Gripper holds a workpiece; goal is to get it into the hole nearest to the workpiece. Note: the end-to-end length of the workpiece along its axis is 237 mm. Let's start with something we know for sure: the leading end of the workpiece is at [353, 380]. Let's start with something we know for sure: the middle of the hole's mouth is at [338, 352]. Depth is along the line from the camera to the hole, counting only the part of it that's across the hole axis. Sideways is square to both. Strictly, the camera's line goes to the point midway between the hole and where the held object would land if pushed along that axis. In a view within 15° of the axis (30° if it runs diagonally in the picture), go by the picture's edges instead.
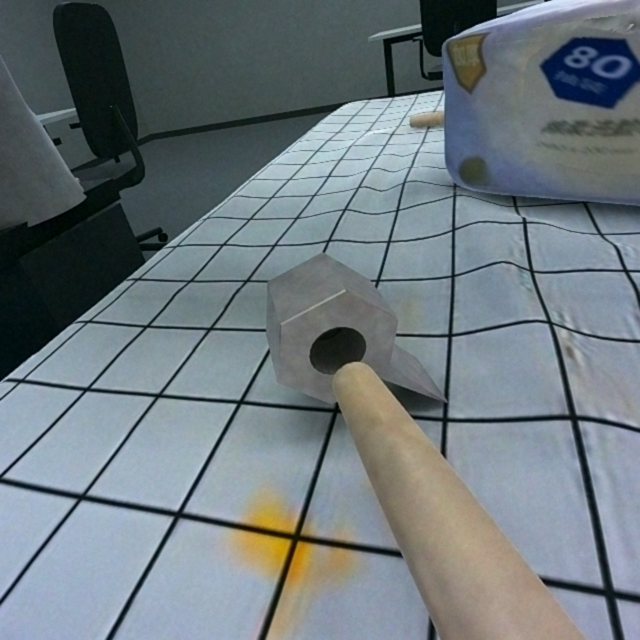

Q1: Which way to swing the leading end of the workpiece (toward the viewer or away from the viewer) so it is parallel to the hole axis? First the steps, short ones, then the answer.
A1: Leading end at [353, 380]
50 mm back along its center line: [428, 512]
If it were straight, that would be at [436, 559]
The difference has a component of 37.9 px toward the viewer
At about 3.26 px/mm, that's 37.9 / 3.26 = 11.6 mm
Its rear end leans asin(11.6 / 50) = 13° that way, so its leading end points away from the viewer
=> toward

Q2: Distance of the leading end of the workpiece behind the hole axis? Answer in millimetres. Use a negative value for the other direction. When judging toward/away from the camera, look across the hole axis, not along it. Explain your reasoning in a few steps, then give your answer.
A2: Leading end at [353, 380], hole at [338, 352]
Gap along the axis ≈ 16.4 mm
Pushed straight in, it lands at [337, 346]
Its miss has a component of 5.0 px toward the viewer
Scale that way ≈ 2.68 px/mm
Offset = 5.0 / 2.68 = 1.9 mm
=> -1.9
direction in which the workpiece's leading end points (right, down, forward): [-0.17, -0.29, 0.94]
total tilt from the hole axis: 14 deg
